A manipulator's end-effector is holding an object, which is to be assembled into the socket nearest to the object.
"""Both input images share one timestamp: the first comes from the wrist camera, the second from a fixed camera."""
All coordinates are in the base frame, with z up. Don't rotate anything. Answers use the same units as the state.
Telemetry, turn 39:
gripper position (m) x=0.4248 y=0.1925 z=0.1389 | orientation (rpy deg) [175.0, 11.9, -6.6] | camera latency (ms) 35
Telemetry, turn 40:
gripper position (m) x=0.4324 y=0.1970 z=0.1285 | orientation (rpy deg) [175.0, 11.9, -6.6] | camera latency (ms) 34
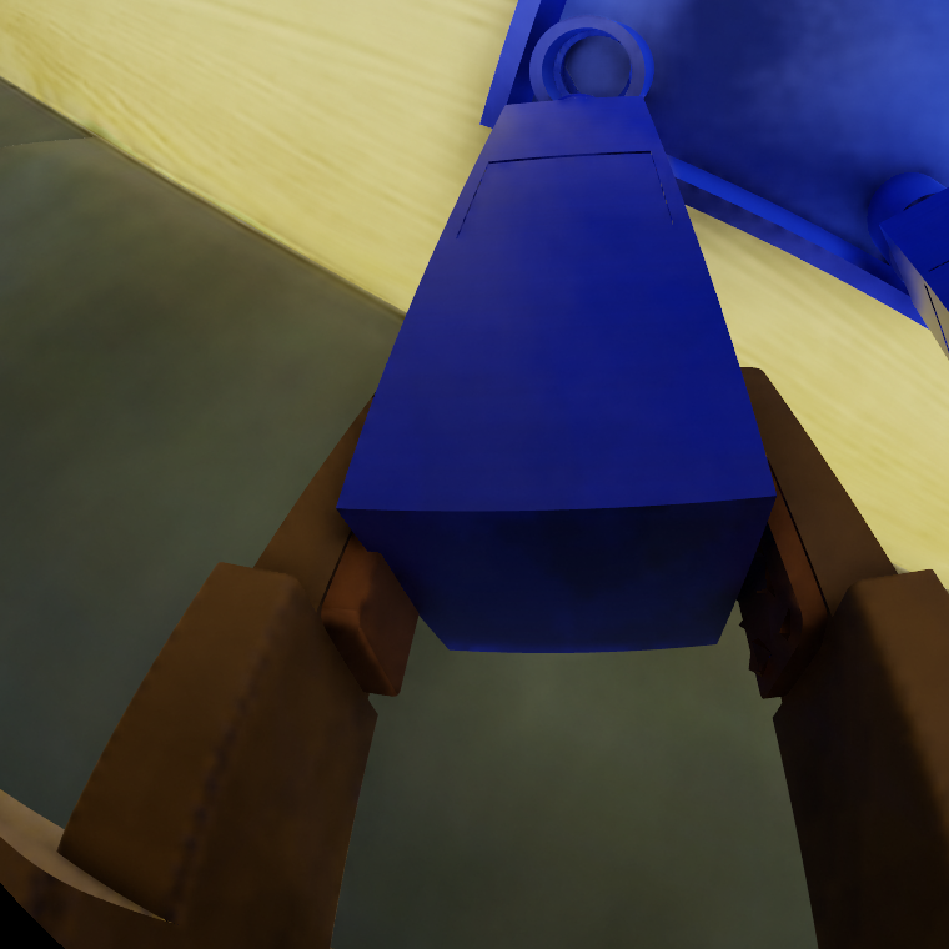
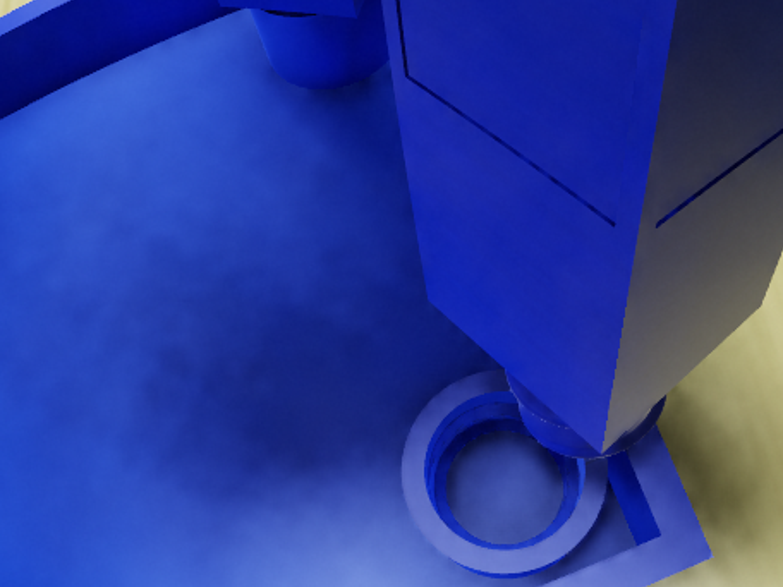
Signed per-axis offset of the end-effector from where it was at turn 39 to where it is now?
x=0.0076 y=0.0045 z=-0.0104

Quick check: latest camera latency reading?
34 ms

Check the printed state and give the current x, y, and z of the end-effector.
x=0.4324 y=0.1970 z=0.1285
